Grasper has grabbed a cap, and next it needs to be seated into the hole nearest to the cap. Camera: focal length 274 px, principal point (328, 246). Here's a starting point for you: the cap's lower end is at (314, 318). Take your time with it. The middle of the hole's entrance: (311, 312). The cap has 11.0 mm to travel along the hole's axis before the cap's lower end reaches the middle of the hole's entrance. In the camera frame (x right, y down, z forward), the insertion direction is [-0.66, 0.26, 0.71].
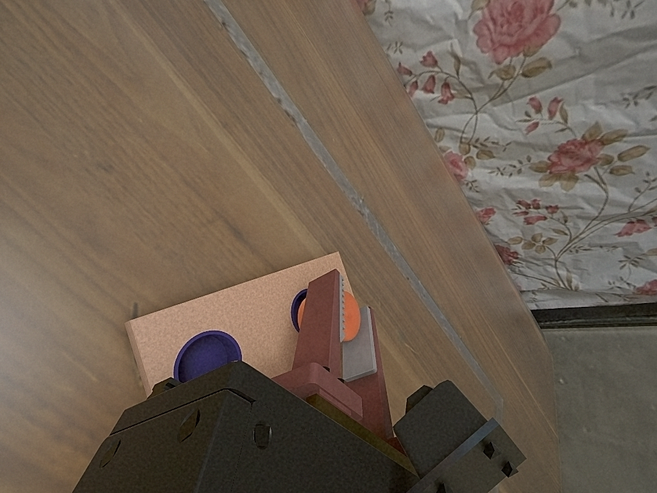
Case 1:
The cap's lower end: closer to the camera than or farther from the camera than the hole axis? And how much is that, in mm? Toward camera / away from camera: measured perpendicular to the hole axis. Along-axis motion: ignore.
6.8 mm closer
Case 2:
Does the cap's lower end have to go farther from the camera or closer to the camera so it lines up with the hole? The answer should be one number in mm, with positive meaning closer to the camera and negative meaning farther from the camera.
-6.8
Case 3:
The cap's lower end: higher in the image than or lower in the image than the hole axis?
Lower
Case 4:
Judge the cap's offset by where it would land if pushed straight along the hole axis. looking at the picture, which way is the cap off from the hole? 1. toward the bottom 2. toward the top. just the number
1
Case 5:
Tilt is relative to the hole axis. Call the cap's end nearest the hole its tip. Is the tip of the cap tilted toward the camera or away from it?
toward
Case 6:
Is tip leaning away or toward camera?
toward
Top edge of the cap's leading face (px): (311, 295)
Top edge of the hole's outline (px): (309, 291)
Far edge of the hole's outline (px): (327, 310)
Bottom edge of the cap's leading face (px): (316, 342)
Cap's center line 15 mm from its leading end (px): (333, 316)
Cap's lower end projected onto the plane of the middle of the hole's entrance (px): (303, 320)
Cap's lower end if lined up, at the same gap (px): (322, 311)
